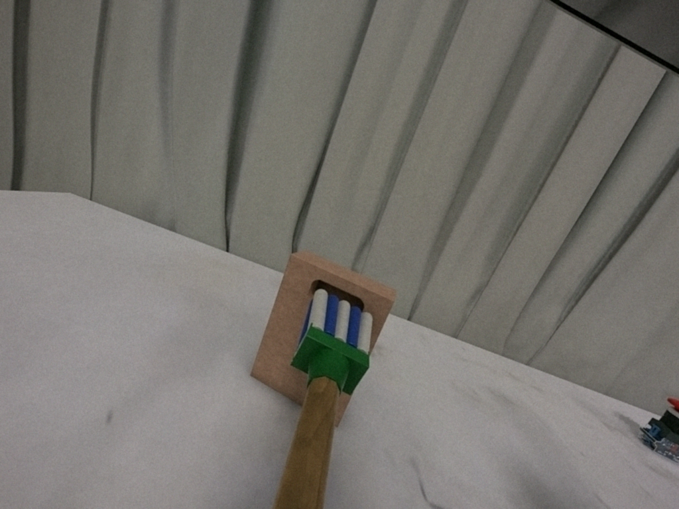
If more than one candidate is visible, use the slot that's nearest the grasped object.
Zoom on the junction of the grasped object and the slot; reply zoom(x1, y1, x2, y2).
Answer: zoom(140, 159, 490, 509)
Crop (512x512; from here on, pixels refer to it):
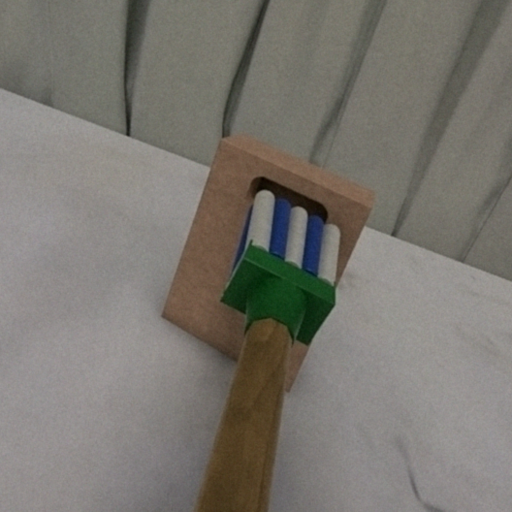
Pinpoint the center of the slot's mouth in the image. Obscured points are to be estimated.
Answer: (285, 206)
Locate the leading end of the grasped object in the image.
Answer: (294, 221)
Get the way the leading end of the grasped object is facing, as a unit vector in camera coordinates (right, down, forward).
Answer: [0.11, -0.27, 0.96]
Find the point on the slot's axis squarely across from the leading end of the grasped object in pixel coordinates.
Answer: (273, 218)
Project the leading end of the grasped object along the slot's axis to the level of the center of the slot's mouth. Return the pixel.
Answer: (304, 208)
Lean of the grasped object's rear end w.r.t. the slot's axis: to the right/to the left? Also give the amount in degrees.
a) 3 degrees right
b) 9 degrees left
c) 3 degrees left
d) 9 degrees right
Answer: d
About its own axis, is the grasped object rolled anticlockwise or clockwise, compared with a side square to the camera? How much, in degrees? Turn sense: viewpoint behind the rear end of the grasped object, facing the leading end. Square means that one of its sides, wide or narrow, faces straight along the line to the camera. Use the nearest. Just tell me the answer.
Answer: clockwise, 16 degrees
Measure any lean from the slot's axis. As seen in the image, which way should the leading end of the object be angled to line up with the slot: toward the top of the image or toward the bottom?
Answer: bottom
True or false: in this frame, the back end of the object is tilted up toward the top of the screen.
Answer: False
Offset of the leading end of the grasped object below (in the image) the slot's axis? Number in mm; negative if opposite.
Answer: 0.3
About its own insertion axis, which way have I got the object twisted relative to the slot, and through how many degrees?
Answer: Clockwise, through 7 degrees.
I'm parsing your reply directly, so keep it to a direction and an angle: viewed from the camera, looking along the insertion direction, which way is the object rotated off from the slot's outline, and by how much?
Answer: clockwise 7°
